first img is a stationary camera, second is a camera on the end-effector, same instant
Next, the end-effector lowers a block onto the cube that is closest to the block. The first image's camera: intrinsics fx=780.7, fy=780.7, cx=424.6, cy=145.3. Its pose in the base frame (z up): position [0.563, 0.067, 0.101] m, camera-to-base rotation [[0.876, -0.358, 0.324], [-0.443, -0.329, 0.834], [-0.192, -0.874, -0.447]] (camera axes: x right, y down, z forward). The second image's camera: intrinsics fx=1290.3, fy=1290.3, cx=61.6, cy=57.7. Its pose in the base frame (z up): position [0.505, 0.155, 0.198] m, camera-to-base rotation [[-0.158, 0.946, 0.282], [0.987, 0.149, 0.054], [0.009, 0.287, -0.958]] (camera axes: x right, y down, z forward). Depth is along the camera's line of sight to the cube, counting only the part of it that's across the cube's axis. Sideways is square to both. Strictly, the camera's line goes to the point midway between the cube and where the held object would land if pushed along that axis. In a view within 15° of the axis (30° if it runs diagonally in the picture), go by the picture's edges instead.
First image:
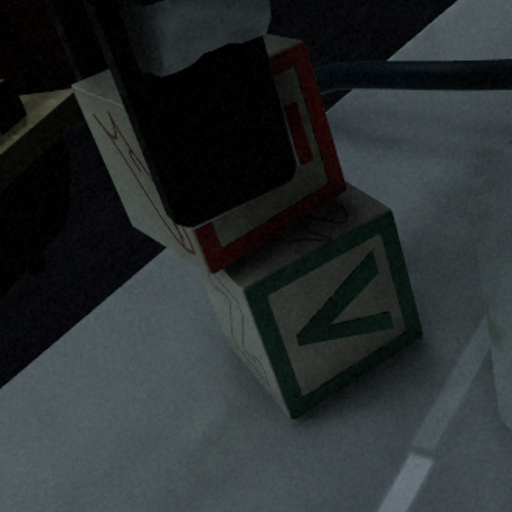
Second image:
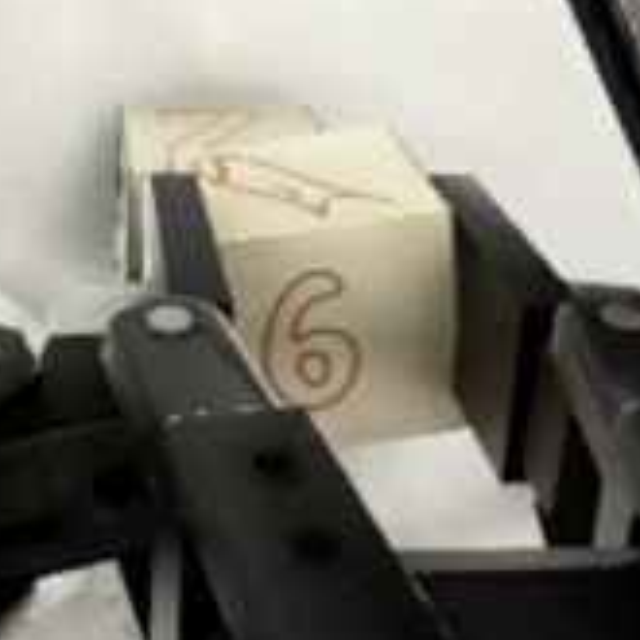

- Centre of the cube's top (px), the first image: (282, 216)
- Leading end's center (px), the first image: (238, 208)
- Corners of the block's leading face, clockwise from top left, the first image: (131, 226), (258, 155), (348, 190), (211, 277)
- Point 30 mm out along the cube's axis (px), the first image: (232, 66)
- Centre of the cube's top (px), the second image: (233, 265)
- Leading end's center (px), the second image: (287, 236)
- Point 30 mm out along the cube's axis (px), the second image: (267, 375)
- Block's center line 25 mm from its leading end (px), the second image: (324, 322)
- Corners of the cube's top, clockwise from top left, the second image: (126, 168), (347, 167), (334, 358), (123, 359)
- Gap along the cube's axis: 2 mm
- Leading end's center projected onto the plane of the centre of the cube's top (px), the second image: (285, 231)
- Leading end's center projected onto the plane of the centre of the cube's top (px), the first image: (240, 216)

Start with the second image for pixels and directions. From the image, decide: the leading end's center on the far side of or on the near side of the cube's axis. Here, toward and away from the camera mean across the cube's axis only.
Near side

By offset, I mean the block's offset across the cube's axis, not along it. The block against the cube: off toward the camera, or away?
toward the camera

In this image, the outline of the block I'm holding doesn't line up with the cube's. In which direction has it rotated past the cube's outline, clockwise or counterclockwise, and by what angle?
Counterclockwise, 9°.

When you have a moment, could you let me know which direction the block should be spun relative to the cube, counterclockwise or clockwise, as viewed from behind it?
Clockwise
